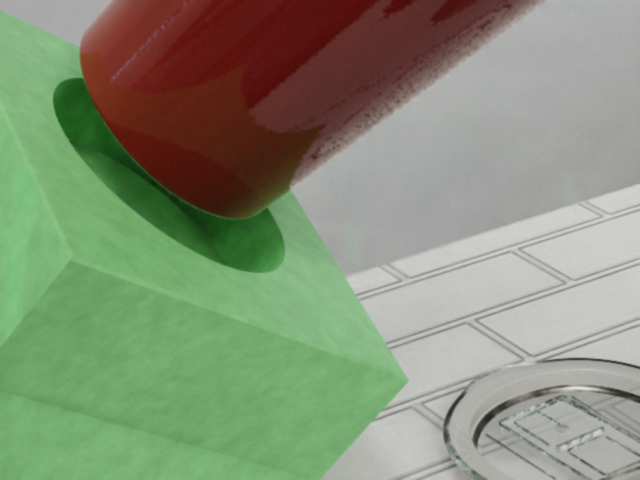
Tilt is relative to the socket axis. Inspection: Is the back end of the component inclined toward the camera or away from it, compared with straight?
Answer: The back end is inclined 8° toward the camera.
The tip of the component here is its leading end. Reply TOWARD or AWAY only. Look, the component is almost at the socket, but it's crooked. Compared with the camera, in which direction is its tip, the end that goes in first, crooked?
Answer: AWAY
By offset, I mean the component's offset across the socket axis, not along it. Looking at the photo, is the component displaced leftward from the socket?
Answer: Yes
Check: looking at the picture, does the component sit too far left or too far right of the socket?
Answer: Too far left
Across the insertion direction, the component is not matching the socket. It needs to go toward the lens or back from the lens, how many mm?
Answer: Toward the lens, 14.2 mm.
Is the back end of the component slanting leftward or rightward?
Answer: It slants rightward.
